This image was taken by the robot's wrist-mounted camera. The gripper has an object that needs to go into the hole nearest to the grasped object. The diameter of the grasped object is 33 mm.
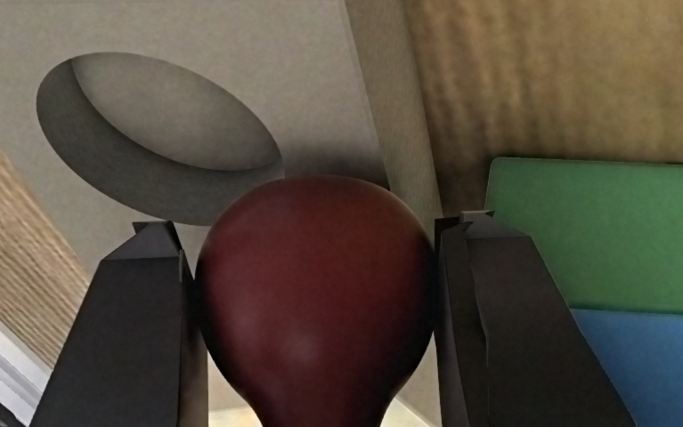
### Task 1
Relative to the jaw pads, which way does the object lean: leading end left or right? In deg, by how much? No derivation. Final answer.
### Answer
0°

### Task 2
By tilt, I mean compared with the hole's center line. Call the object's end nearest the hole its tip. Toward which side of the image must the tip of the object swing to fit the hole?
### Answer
Right

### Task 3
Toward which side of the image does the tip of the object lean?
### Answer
Left

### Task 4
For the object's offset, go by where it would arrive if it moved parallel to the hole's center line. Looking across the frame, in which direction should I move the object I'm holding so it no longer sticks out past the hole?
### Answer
To the left.

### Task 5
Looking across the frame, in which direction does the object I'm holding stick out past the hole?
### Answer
To the right.

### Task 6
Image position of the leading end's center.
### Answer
[315, 232]

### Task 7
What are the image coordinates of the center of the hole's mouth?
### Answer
[160, 148]

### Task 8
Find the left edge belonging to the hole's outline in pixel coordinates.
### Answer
[36, 101]

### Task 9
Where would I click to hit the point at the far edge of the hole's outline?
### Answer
[143, 213]

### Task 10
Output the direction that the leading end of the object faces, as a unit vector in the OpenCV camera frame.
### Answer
[-0.05, -0.78, 0.62]

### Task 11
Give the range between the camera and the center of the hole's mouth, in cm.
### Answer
13.4 cm

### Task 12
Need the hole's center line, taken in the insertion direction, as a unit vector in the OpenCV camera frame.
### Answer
[0.22, -0.74, 0.64]

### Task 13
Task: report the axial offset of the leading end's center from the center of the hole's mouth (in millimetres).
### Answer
8.3

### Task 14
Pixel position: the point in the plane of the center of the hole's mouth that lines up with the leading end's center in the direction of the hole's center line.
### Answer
[329, 187]
